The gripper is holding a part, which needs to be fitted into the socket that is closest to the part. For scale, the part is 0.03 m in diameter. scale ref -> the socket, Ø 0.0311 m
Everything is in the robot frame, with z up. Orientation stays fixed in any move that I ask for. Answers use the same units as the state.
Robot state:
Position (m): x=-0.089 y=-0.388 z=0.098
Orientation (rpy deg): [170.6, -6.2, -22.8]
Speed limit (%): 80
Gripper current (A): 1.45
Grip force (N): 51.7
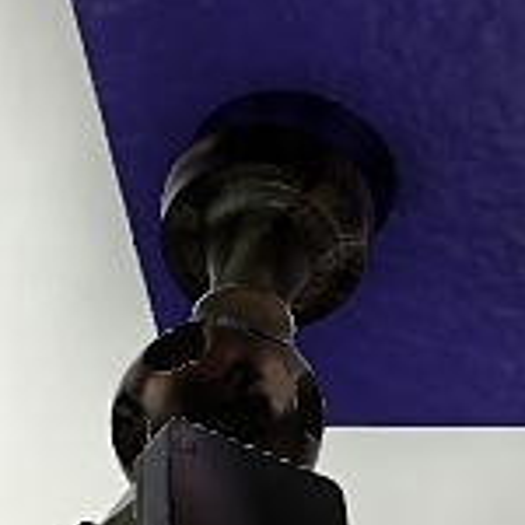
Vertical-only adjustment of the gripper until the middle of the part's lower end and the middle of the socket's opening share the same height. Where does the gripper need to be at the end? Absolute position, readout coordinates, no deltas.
x=-0.089 y=-0.388 z=0.090
